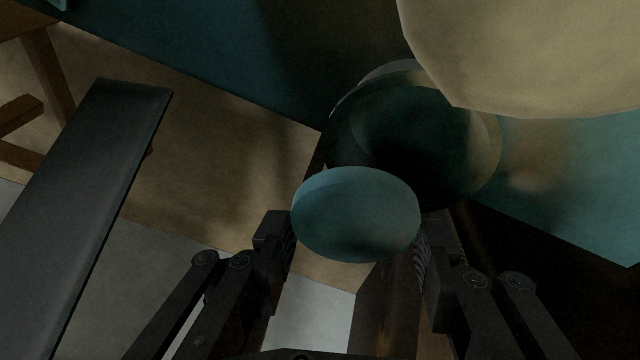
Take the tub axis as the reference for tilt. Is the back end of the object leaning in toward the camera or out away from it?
away

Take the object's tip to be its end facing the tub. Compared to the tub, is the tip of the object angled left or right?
Left.

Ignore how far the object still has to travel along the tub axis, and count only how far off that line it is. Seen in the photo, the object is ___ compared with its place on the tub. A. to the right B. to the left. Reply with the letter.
B

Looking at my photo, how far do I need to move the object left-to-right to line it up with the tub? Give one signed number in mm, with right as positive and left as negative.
+16.2 mm
